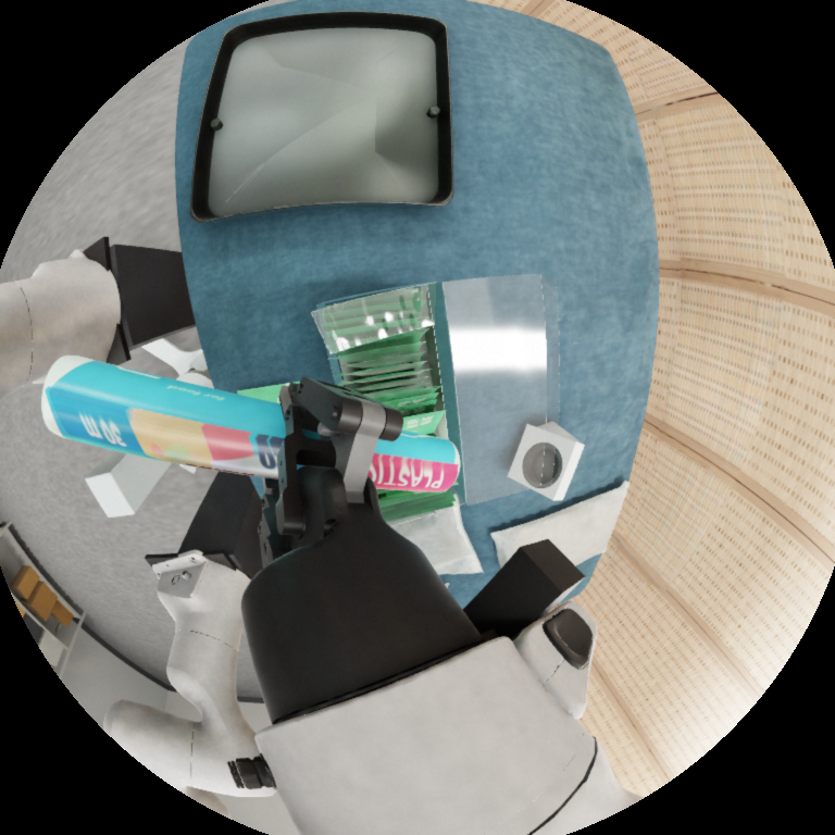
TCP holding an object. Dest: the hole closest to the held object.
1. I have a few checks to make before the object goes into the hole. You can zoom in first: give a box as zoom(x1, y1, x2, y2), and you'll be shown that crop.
zoom(380, 340, 630, 590)
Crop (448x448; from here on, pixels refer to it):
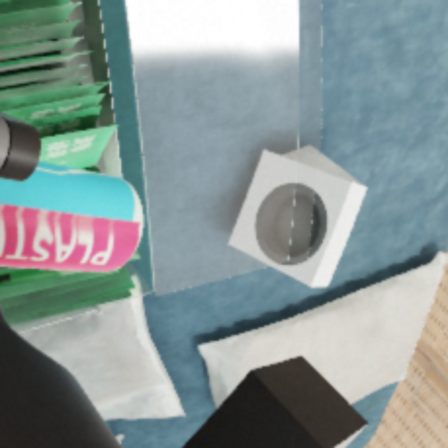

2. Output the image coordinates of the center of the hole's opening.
[290, 223]

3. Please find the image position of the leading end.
[110, 224]

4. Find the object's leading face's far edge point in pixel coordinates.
[80, 218]

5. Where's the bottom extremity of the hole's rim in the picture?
[284, 257]

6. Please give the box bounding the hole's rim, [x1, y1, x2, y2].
[261, 190, 320, 257]

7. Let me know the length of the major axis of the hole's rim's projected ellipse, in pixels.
68

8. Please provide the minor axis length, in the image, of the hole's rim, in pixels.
58

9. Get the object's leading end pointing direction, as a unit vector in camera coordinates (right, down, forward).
[0.77, 0.19, 0.61]

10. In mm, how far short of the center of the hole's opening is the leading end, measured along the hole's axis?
Hard to tell at this size: roughly 154 to 197 mm. A closer look would settle it.

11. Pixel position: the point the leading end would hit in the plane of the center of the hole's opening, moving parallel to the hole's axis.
[294, 246]

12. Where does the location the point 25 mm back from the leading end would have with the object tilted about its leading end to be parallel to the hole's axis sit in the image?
[70, 218]

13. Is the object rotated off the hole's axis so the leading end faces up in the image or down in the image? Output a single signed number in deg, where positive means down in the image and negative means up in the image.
-1

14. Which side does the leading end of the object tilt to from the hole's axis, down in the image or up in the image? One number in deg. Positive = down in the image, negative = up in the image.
-1

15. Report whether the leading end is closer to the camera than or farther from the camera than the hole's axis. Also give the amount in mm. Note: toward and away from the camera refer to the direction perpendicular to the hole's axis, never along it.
6.5 mm closer

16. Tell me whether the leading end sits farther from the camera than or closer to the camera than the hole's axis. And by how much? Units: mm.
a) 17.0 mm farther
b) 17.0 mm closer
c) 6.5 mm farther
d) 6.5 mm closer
d
